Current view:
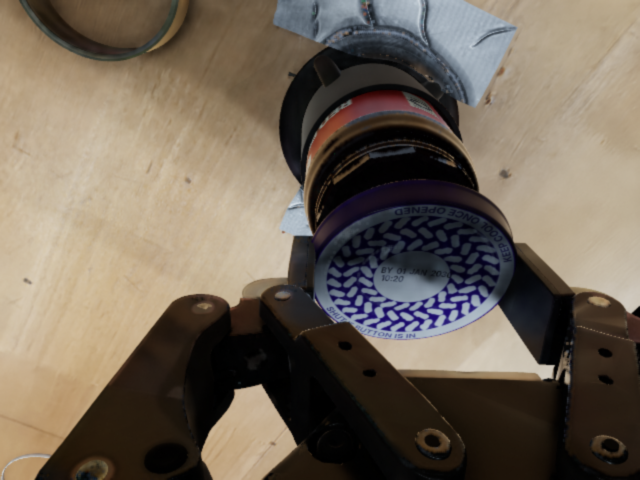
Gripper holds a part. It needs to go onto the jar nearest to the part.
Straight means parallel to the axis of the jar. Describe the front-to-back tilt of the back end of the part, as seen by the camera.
Leaning away from the camera
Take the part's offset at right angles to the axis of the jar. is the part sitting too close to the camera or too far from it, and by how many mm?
too far from the camera, 1.0 mm
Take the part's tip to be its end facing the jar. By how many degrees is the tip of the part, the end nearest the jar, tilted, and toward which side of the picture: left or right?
5° to the right
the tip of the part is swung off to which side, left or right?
right
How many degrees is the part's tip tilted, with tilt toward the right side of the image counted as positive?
5°
